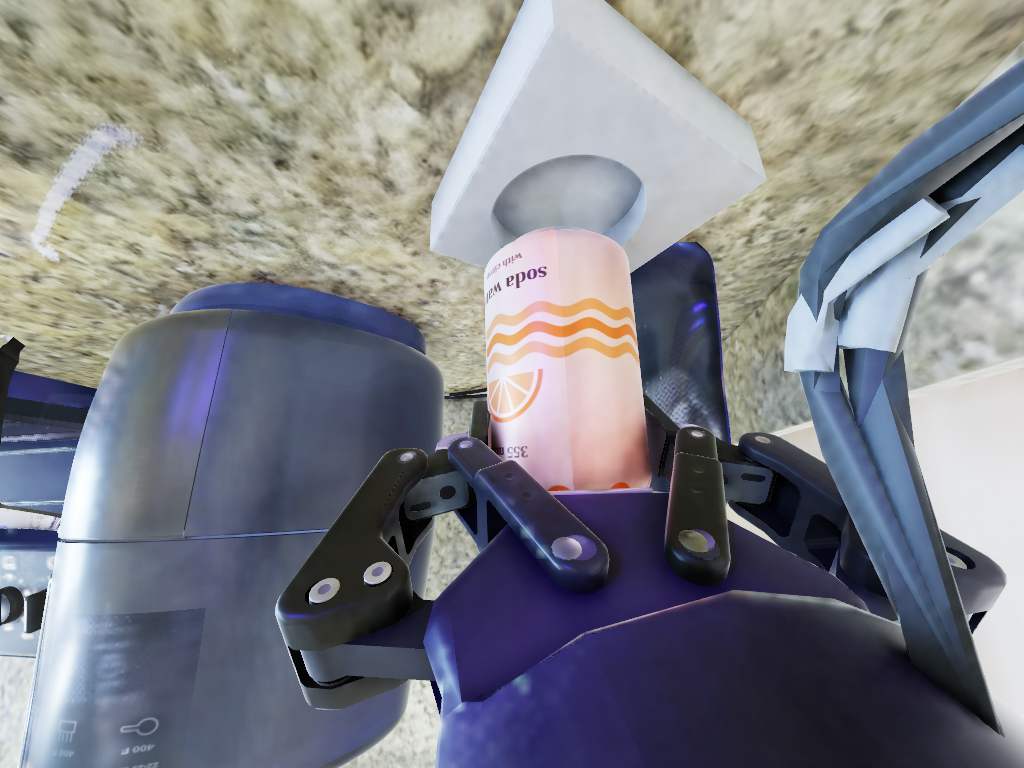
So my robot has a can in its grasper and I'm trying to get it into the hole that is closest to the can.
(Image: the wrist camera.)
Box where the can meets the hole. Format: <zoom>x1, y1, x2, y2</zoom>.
<zoom>300, 60, 880, 640</zoom>
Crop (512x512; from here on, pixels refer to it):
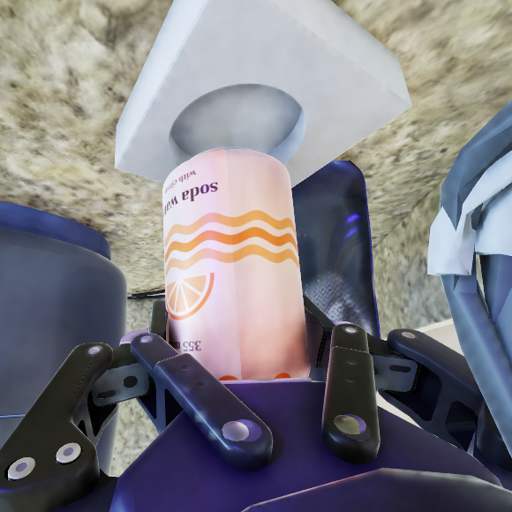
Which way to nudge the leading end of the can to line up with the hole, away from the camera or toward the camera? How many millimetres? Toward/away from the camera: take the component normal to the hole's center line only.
toward, 5.3 mm
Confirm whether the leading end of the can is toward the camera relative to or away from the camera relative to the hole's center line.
away
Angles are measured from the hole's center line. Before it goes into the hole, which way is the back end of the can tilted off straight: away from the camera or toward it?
The back end is tilted 7° away from the camera.
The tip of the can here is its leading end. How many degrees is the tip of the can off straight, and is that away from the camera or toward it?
7°, toward the camera
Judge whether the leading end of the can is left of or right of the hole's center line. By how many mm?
left, 7.2 mm
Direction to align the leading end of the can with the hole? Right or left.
right
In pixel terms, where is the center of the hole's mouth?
(235, 143)
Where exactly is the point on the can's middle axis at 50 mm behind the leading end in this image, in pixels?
(229, 262)
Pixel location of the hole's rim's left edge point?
(169, 153)
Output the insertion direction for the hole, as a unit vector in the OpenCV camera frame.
[-0.03, -0.96, 0.30]
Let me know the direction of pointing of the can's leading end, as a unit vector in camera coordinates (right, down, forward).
[-0.04, -0.98, 0.18]
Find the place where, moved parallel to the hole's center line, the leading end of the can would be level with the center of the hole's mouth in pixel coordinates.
(222, 152)
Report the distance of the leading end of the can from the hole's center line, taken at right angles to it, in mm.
8.9 mm
